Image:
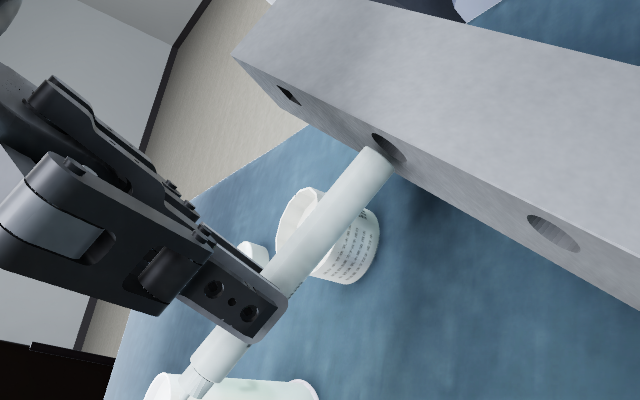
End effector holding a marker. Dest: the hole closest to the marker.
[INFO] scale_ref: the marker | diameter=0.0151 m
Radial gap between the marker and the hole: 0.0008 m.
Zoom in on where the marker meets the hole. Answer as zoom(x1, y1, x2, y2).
zoom(300, 100, 460, 260)
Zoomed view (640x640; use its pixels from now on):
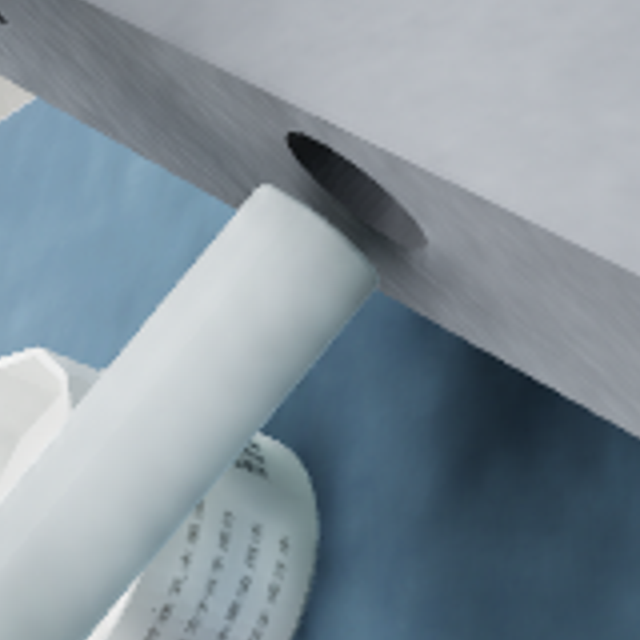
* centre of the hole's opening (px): (356, 191)
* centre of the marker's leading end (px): (321, 232)
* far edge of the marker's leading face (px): (313, 242)
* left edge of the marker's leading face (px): (261, 183)
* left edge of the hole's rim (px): (285, 134)
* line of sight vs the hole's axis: 77.5°
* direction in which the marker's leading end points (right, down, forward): [0.64, -0.77, 0.04]
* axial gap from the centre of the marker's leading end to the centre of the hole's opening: 3 mm
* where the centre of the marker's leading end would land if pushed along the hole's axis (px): (340, 209)
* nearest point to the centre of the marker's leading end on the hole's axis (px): (336, 215)
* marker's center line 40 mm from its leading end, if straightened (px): (60, 549)
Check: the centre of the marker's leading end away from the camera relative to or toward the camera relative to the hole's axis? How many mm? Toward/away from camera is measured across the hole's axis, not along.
away, 11 mm
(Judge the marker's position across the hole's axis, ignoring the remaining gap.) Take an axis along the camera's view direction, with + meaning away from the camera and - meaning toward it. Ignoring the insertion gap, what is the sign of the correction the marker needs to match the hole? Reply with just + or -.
-
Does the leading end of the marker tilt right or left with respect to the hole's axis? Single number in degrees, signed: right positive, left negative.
+0.1
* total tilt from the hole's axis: 1.1°
